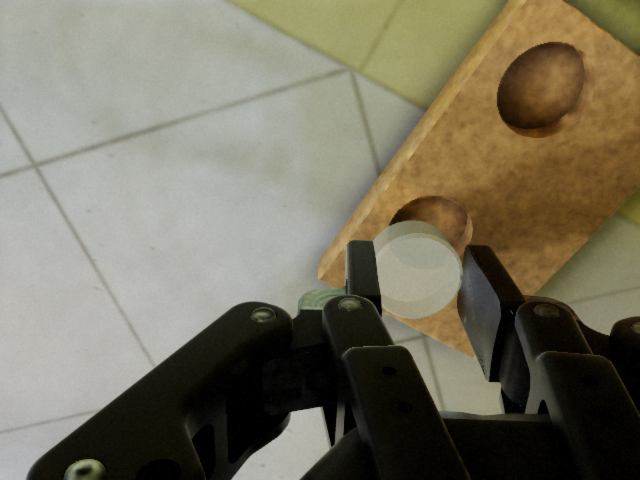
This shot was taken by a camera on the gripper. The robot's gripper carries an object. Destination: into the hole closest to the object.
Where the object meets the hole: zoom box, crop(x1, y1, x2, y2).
crop(280, 120, 540, 380)
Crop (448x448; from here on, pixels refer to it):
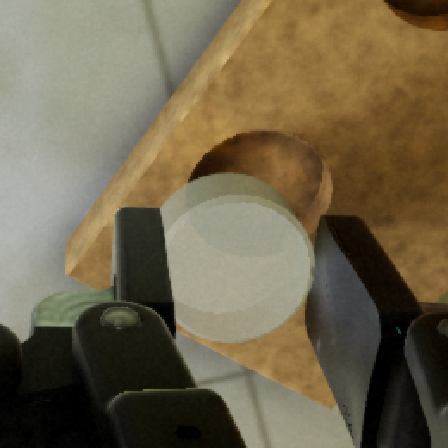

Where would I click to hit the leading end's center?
(223, 244)

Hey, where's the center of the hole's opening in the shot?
(258, 196)

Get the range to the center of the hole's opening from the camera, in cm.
19.1 cm

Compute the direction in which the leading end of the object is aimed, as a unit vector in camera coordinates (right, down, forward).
[0.00, -0.33, 0.94]

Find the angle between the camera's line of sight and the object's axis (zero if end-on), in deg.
23

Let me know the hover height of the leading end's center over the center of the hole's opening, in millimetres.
13.2

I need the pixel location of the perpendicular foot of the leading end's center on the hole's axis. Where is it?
(269, 232)

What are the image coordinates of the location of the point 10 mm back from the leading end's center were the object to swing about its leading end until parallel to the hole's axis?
(231, 276)

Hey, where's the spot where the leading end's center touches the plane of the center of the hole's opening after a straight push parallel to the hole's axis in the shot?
(215, 207)

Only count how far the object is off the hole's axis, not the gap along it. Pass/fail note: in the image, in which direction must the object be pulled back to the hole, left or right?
Right

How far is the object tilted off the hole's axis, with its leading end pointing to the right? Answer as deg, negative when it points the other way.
-4

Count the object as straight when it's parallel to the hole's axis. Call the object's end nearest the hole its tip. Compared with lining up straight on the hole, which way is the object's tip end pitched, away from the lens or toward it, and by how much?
Away from the lens, 10°
